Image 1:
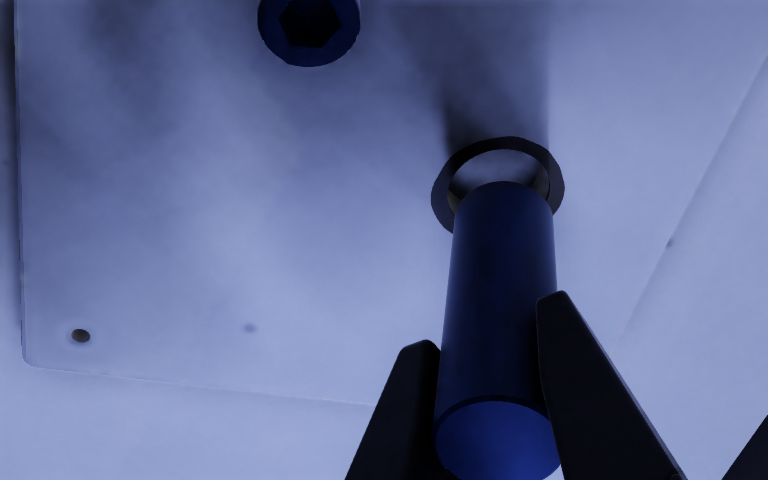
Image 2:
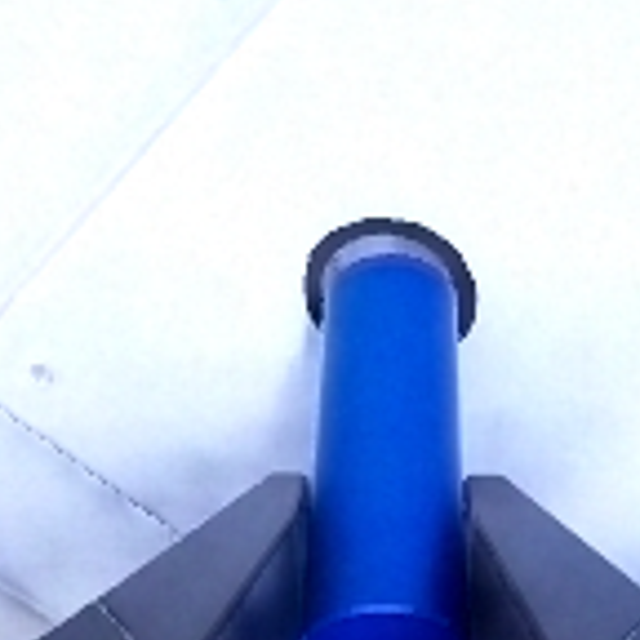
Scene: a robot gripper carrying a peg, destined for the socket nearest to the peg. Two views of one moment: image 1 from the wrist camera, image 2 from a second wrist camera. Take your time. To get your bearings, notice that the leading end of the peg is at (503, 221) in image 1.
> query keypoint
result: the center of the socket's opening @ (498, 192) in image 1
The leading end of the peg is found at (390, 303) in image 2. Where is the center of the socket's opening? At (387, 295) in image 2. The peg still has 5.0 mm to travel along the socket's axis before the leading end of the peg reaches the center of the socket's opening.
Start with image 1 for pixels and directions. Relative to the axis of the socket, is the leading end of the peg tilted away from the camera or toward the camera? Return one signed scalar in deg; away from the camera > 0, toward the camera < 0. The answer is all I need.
7

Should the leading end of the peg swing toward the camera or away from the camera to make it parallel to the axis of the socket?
toward

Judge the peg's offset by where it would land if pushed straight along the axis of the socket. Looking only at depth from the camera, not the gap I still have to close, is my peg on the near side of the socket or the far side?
It's on the far side.

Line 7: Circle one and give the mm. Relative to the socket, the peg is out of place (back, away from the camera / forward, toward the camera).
Back, away from the camera, 2.3 mm

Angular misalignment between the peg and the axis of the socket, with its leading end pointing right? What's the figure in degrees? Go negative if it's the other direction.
9

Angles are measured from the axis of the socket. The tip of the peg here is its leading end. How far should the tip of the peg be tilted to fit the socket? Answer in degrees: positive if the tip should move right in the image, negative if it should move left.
-9°
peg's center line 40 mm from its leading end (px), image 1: (497, 392)
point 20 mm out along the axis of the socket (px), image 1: (519, 270)
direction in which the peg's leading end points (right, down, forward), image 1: [0.13, -0.56, 0.82]
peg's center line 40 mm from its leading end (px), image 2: (388, 575)
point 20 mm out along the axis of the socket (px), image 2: (364, 391)
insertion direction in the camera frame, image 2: [0.14, -0.63, 0.76]
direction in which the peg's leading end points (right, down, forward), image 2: [0.01, -0.75, 0.67]
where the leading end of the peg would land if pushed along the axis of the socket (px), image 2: (395, 281)
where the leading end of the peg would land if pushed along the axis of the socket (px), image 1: (499, 204)

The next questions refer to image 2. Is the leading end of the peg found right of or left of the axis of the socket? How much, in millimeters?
right, 0.5 mm

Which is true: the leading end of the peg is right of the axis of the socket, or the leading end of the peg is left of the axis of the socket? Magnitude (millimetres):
right, 0.5 mm
